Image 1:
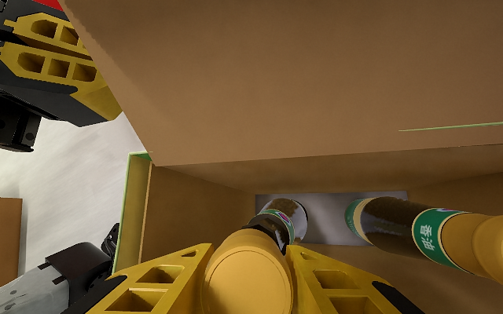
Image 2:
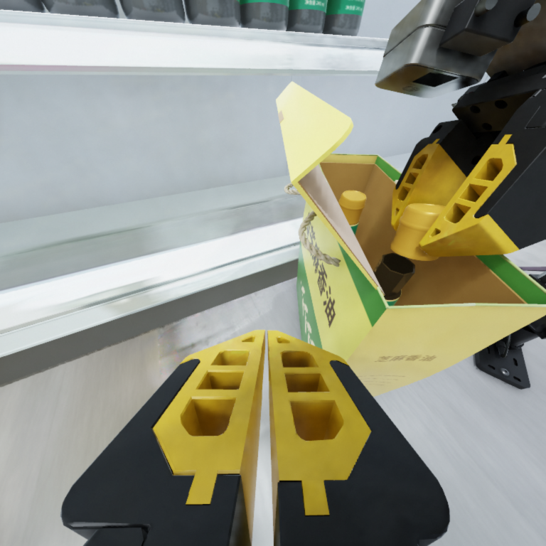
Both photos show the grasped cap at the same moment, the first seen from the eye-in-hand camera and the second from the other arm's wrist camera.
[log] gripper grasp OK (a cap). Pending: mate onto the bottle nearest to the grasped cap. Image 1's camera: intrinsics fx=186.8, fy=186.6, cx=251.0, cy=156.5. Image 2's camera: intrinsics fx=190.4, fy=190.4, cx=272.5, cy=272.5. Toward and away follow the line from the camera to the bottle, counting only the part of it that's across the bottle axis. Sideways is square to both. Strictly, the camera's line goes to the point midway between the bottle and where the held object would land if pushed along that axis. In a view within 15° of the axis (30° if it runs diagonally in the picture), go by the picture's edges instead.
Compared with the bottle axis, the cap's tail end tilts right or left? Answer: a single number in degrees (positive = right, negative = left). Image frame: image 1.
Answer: 14
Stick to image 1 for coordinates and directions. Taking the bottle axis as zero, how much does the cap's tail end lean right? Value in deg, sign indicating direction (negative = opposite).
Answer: 14
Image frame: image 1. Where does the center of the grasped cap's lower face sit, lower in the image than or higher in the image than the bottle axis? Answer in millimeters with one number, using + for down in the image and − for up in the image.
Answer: 5
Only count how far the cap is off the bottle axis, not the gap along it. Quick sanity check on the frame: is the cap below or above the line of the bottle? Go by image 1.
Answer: Below
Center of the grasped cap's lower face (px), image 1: (249, 263)
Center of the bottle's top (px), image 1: (256, 247)
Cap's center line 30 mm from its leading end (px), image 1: (246, 289)
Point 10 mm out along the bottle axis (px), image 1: (252, 251)
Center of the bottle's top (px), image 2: (398, 263)
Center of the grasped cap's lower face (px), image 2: (413, 250)
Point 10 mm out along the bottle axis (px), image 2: (404, 254)
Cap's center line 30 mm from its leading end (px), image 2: (429, 213)
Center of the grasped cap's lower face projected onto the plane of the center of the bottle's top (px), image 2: (404, 263)
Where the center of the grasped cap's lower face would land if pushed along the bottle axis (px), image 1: (256, 256)
